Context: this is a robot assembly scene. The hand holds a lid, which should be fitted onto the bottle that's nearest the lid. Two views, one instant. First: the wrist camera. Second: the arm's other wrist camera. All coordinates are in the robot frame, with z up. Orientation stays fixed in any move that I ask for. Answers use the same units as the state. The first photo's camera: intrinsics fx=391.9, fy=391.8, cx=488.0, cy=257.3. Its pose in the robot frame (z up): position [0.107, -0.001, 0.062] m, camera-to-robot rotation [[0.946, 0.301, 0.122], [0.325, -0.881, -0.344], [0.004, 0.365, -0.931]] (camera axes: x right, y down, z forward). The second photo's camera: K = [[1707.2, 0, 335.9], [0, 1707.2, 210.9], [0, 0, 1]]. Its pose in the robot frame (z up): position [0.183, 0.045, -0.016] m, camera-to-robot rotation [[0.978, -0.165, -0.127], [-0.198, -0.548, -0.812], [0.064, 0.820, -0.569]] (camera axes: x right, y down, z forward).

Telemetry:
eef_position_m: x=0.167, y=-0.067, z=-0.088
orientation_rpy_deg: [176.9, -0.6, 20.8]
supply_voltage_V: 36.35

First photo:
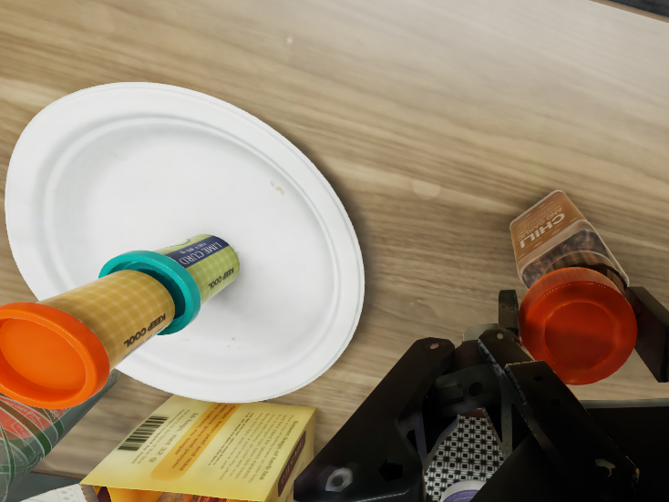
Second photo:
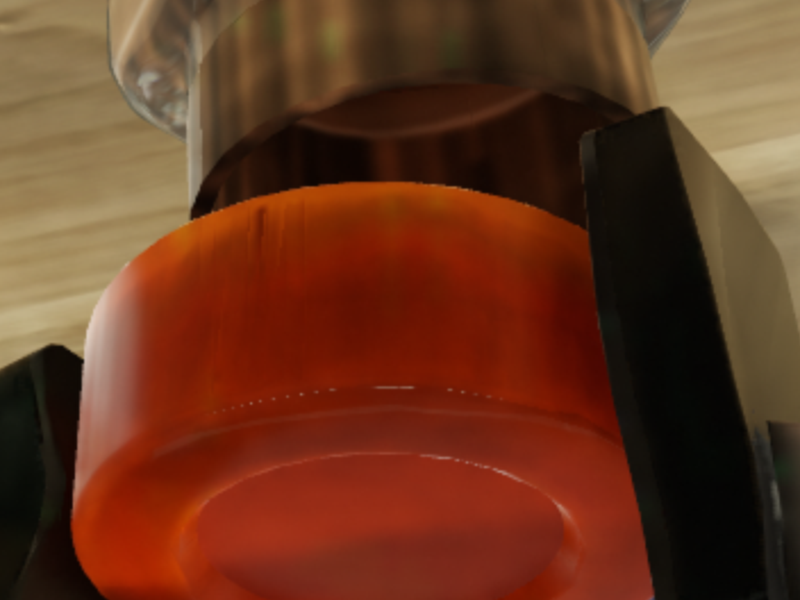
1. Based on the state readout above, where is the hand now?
x=0.167, y=-0.067, z=-0.088
